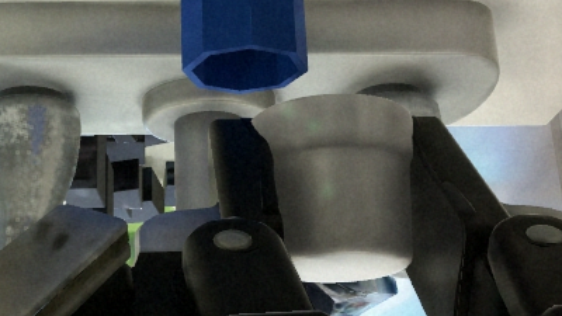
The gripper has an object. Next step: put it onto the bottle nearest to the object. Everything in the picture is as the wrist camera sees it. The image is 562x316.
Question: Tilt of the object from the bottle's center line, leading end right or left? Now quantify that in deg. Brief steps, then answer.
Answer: Leading end at (329, 123)
20 mm back along its center line: (338, 248)
If it were straight, that would be at (339, 248)
The difference has a component of 1.1 px left
At about 6.75 px/mm, that's 1.1 / 6.75 = 0.2 mm
Its tail end leans asin(0.2 / 20) = 1° that way, so its leading end points right
Answer: right, 1°
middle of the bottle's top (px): (245, 71)
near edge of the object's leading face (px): (330, 92)
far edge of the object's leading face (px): (328, 149)
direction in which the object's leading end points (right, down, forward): [-0.02, -0.91, 0.41]
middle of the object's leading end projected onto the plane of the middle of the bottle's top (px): (325, 69)
